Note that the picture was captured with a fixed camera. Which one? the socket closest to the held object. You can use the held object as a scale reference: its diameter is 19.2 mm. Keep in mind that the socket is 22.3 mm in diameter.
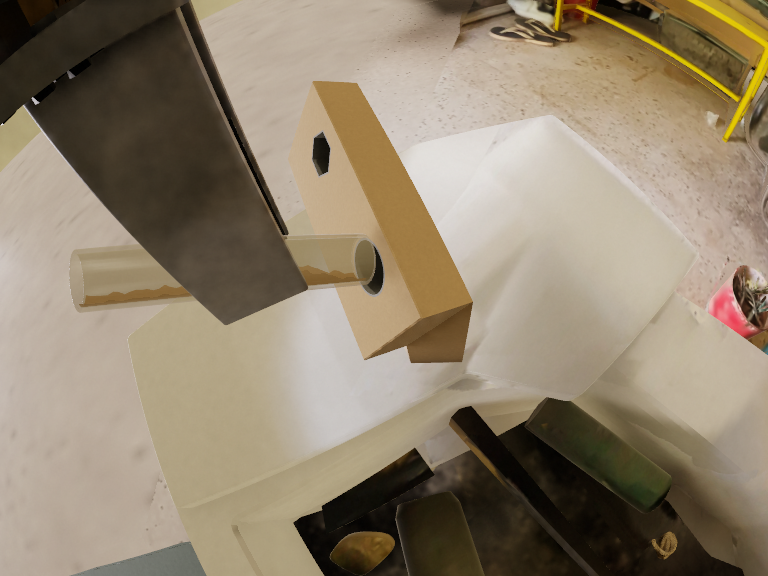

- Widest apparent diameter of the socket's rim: 55 px
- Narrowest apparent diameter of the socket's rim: 27 px
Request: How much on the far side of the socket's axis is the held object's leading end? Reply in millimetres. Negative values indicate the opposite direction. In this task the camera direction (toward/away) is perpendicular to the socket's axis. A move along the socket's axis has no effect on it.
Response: -8.9
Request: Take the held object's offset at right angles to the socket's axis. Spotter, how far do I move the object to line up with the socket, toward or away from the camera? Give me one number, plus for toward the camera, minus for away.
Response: -8.9 mm
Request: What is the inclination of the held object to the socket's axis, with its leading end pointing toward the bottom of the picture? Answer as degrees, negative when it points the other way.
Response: +7
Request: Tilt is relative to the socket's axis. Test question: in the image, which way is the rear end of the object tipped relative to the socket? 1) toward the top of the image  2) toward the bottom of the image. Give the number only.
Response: 1
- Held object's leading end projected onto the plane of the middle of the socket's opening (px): [377, 256]
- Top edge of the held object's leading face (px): [360, 233]
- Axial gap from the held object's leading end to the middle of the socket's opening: 6.4 mm
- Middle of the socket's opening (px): [368, 267]
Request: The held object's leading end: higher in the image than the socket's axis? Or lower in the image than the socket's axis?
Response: Higher
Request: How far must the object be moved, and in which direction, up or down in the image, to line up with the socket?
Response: 3.6 mm down
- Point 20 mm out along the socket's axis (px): [323, 277]
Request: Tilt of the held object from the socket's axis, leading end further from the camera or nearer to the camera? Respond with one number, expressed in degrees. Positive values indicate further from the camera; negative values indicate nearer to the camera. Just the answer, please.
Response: +1
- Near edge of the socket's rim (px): [382, 265]
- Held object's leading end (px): [362, 259]
